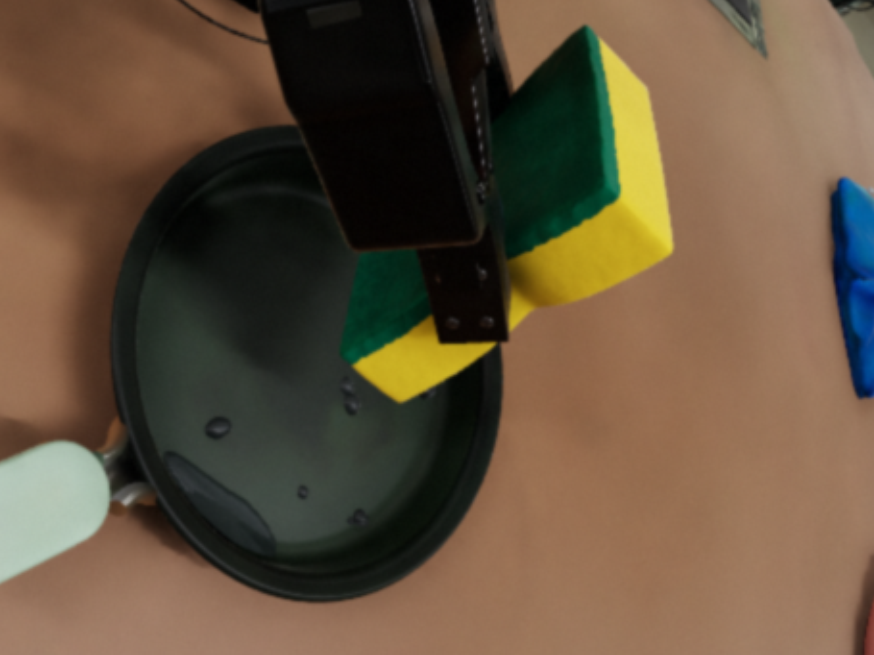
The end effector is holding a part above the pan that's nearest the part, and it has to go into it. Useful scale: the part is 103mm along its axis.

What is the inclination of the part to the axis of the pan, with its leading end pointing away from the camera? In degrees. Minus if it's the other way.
-8

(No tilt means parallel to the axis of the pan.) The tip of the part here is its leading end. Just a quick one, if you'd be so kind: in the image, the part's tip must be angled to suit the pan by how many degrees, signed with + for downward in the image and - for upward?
-9°

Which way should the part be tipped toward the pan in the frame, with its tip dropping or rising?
rising

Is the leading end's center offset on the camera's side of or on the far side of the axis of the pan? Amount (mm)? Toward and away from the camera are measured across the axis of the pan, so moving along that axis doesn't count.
Far side, 11.7 mm

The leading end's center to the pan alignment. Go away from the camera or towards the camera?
Towards

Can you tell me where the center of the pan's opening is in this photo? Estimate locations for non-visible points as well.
[339, 354]

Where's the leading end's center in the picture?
[385, 290]

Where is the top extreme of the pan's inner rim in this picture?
[270, 141]

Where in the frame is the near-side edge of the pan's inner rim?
[138, 419]

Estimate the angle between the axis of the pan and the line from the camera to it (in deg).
38°

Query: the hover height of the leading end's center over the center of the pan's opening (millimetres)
18.7 mm

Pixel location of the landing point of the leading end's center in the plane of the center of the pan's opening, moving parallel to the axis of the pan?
[351, 303]

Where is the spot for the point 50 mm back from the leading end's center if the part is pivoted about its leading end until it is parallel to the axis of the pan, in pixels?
[493, 247]

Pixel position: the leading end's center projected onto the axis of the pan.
[374, 344]
